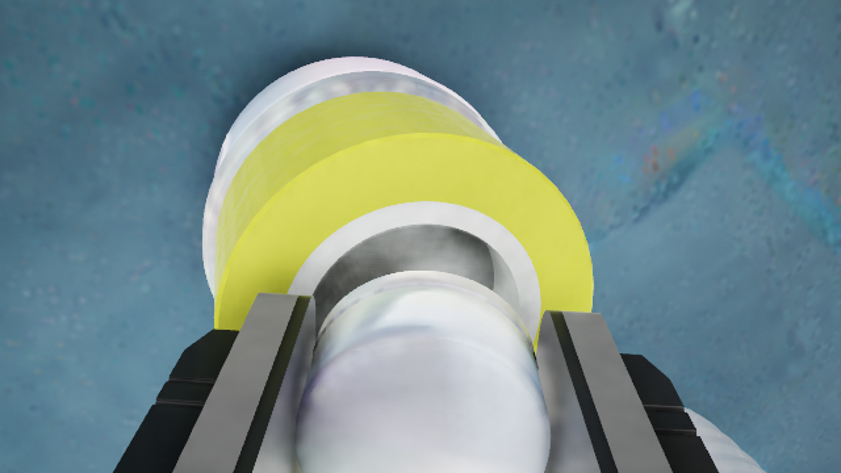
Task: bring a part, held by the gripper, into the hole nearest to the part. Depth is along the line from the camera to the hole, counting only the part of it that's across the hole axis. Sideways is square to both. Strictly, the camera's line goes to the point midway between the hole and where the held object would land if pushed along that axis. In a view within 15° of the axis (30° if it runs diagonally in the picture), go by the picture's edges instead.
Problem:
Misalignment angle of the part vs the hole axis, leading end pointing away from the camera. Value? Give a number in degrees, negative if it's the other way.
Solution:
6.9
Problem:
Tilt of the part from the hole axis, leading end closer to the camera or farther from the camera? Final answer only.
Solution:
Farther
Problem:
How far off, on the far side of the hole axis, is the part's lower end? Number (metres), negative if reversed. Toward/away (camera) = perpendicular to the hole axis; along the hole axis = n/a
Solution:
0.0026
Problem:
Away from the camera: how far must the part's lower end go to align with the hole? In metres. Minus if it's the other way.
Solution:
-0.0026
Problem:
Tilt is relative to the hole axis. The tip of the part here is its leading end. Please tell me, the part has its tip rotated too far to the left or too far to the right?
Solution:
Too far to the right.
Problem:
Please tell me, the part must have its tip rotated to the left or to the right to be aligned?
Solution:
To the left.
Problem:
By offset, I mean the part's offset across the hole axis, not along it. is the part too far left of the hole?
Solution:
yes
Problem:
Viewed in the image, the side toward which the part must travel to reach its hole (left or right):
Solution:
Right
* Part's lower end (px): (424, 363)
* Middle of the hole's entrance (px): (415, 324)
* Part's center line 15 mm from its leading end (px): (422, 428)
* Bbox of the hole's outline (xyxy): [305, 224, 519, 416]
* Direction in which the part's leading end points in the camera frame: [0.02, -0.36, 0.93]
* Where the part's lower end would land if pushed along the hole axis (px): (414, 342)
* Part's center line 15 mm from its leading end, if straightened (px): (455, 427)
